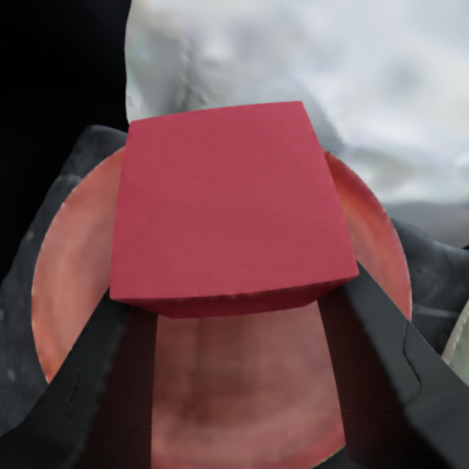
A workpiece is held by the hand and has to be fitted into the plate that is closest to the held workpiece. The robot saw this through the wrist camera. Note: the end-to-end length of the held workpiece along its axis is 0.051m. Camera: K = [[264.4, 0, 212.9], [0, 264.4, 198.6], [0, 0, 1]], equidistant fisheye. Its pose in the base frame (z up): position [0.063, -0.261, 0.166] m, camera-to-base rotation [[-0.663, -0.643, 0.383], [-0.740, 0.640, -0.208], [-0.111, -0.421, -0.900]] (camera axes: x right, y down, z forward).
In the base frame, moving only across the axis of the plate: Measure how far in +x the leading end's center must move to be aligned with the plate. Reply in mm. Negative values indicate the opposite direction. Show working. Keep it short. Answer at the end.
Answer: Move right ≈ -12.5 mm, along [-0.67, -0.74, 0.00]
Move down in the image ≈ 17.3 mm, along [-0.74, 0.67, 0.00]
x: -12.5 × -0.67 + 17.3 × -0.74 = -4.4 mm
So: -4.4
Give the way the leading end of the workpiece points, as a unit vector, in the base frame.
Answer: [-0.05, 0.05, -1.00]
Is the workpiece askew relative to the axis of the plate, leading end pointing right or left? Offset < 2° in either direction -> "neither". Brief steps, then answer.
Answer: Leading end at (232, 252)
50 mm back along its center line: (223, 183)
If it were straight, that would be at (222, 197)
The difference has a component of 0.7 px right
At about 4.57 px/mm, that's 0.7 / 4.57 = 0.2 mm
Its rear end leans asin(0.2 / 50) = 0° that way
So: neither
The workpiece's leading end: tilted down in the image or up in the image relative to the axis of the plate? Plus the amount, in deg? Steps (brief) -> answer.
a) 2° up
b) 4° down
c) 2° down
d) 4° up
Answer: Leading end at (232, 252)
50 mm back along its center line: (223, 183)
If it were straight, that would be at (222, 197)
The difference has a component of 14.7 px up in the image
At about 4.08 px/mm, that's 14.7 / 4.08 = 3.6 mm
Its rear end leans asin(3.6 / 50) = 4° that way, so its leading end points down in the image
So: b
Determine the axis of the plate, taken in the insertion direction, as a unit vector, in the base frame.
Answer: [0.00, 0.00, -1.00]
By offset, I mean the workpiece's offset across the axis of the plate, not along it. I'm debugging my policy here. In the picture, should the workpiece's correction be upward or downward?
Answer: Downward
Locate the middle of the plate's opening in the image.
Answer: (205, 298)
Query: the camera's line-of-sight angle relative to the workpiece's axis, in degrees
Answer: 18
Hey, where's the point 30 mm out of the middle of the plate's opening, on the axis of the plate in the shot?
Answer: (192, 293)
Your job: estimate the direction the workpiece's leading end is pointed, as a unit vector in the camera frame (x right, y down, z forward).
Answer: [0.11, 0.49, 0.87]
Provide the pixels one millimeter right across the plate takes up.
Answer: 2.3
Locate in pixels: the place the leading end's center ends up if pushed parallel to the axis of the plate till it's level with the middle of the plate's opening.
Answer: (233, 259)
